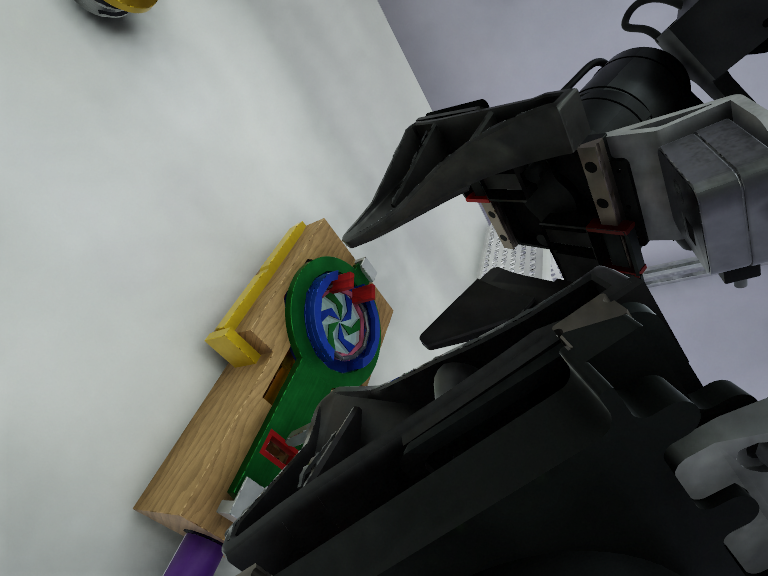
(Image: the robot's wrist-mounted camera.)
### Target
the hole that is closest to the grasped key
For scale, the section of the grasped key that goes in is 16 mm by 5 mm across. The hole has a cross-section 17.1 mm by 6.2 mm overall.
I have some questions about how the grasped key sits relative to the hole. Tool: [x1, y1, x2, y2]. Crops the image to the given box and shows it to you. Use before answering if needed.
[230, 390, 330, 490]
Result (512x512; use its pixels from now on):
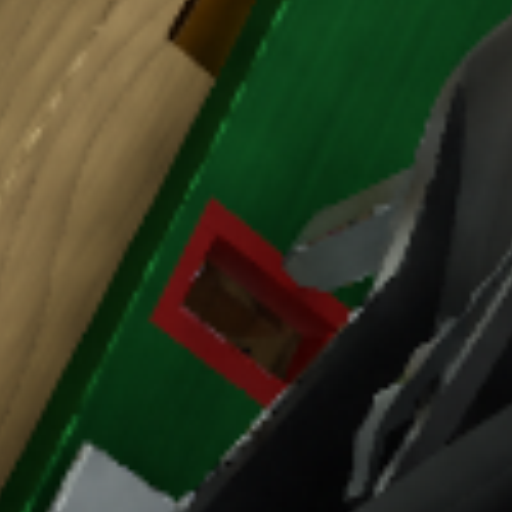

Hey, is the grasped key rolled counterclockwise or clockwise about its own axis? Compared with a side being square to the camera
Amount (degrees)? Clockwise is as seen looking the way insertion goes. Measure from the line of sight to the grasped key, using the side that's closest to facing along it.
counterclockwise, 28°

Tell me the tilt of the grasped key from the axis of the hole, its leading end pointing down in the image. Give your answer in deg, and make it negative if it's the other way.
15

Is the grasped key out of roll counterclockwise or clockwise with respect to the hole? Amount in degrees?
clockwise, 16°

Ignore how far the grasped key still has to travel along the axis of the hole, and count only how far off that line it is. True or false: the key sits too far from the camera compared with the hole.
False

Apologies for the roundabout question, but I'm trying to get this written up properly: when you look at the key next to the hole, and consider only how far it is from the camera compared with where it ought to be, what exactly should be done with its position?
Move it farther from the camera

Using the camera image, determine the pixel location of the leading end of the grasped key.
[333, 309]

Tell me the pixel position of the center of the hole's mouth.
[262, 320]

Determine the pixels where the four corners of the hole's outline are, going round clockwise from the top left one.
[217, 239], [335, 334], [306, 400], [184, 306]

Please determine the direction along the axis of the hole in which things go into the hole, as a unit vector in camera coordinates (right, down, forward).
[-0.81, 0.22, 0.54]

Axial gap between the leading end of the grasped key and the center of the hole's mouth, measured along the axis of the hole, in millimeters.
13 mm

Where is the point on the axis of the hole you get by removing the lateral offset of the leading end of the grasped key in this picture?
[358, 319]

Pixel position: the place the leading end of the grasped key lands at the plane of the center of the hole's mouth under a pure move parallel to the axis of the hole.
[237, 310]
